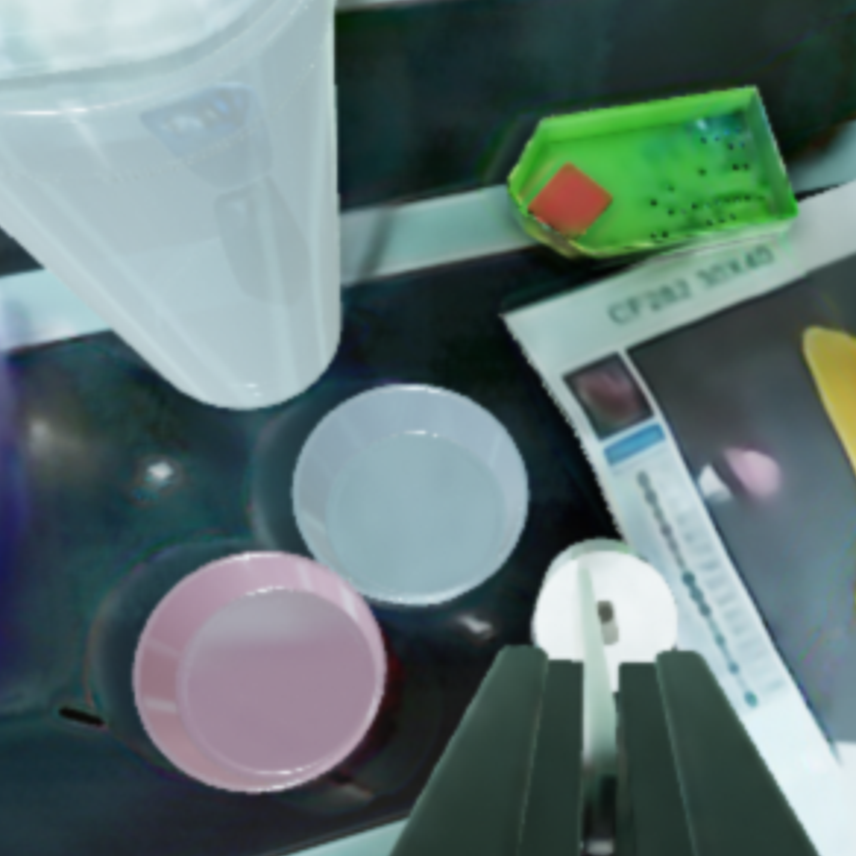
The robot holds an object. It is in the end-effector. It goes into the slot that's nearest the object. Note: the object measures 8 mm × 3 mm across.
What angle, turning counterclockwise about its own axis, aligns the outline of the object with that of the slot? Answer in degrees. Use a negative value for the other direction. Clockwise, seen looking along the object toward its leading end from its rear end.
17
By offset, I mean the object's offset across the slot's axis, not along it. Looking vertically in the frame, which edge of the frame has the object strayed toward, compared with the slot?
The top edge
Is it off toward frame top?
Yes
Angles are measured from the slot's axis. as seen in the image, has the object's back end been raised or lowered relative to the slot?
it's been lowered.
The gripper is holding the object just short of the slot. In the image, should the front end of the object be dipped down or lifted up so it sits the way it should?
down
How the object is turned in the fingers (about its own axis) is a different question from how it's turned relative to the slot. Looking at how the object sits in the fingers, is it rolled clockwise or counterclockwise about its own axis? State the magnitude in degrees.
clockwise, 7°
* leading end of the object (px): (581, 587)
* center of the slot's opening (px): (606, 623)
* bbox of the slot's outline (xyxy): [593, 600, 619, 645]
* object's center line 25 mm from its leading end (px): (583, 611)
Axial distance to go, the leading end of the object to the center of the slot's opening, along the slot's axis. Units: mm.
Hard to tell from nearly end-on: probably 0 to 9 mm. A look from the side would settle it.
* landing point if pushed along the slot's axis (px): (581, 587)
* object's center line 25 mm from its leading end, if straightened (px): (582, 604)
